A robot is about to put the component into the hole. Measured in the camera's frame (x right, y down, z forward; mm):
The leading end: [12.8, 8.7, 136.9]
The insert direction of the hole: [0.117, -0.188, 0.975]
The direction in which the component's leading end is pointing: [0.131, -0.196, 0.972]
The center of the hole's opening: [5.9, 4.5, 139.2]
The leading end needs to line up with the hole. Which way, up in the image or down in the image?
up
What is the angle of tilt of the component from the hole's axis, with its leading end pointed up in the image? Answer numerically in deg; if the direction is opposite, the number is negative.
+1
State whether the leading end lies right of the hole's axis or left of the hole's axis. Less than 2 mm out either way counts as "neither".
right
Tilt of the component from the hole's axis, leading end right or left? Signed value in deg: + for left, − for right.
-1
